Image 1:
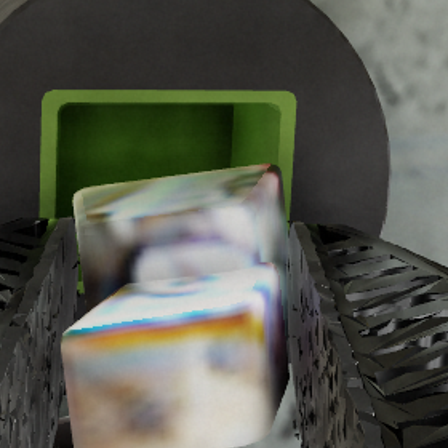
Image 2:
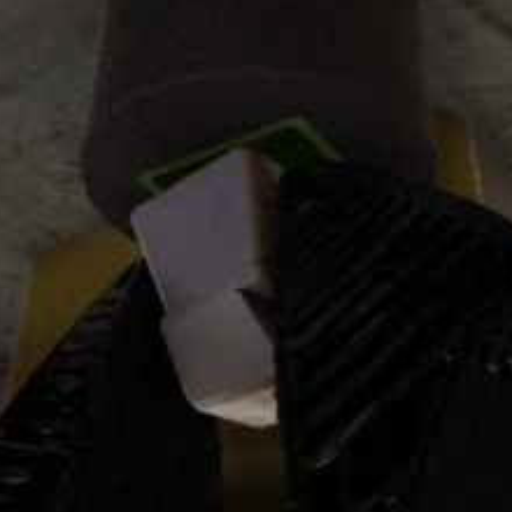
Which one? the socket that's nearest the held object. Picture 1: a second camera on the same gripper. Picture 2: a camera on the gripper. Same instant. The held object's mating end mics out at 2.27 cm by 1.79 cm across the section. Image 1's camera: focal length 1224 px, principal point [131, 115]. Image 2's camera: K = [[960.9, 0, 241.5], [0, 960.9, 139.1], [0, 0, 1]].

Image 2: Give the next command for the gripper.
Swing the held object's tail end 7° left, pivoting on its leading end. Turn it 8° clockwise, as seen from its tail end. Shift the held object 4.2 mm right and 4.1 mm away from the camera. Then slide it straight in.
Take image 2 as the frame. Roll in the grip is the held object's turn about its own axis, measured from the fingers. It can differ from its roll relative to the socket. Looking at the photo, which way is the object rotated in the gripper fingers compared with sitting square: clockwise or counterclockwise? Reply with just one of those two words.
counterclockwise
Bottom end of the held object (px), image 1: [184, 254]
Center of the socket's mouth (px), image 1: [167, 192]
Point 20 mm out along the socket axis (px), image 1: [210, 245]
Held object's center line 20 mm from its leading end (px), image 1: [213, 304]
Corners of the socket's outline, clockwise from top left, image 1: [57, 102], [281, 103], [271, 276], [53, 282]
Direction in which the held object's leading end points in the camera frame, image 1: [-0.09, -0.11, 0.99]
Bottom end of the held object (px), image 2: [228, 198]
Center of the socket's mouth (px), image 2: [257, 186]
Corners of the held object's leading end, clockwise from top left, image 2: [128, 208], [244, 139], [327, 187], [214, 247]
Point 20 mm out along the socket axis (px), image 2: [254, 309]
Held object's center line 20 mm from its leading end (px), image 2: [240, 328]
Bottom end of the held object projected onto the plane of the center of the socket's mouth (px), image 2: [229, 169]
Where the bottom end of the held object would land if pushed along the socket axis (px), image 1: [175, 241]
